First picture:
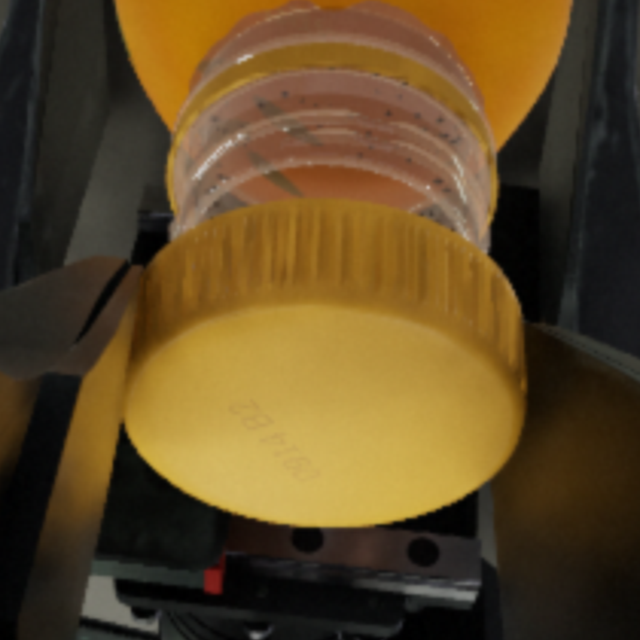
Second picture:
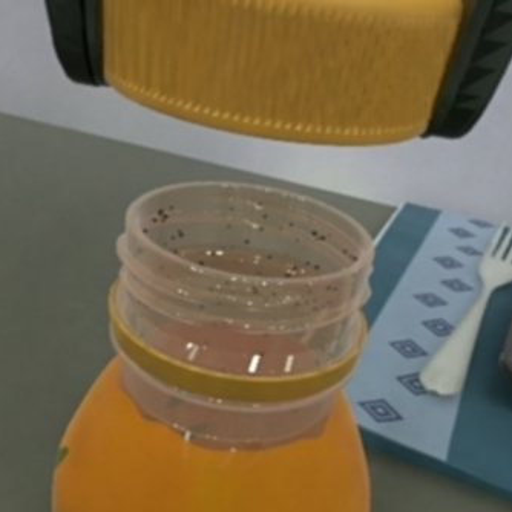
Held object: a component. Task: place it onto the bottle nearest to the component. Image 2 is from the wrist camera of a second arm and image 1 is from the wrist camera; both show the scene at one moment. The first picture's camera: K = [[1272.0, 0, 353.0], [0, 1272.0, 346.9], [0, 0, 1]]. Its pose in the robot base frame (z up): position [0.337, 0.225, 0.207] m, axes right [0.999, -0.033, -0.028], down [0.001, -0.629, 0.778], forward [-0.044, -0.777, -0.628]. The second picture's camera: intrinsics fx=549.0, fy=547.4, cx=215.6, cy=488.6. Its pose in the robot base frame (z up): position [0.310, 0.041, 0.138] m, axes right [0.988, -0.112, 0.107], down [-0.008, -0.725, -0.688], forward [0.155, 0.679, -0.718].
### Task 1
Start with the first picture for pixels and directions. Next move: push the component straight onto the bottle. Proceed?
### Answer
Not yet. Shift the component 5.2 mm further from the camera. Then slide it straight on.
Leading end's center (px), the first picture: [326, 334]
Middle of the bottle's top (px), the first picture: [327, 268]
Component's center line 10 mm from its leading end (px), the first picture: [322, 413]
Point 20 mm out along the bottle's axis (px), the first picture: [319, 410]
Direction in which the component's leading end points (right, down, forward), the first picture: [0.02, -0.79, 0.62]
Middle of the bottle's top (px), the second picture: [251, 224]
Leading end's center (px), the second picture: [267, 94]
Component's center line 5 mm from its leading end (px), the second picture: [275, 43]
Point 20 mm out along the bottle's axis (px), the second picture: [279, 40]
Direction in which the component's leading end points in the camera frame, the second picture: [-0.12, 0.68, 0.73]
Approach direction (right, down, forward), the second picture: [-0.11, 0.69, 0.72]
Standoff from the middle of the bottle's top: 14.1 mm
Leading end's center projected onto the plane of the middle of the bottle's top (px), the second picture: [250, 211]
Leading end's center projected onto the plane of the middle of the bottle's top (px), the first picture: [331, 236]
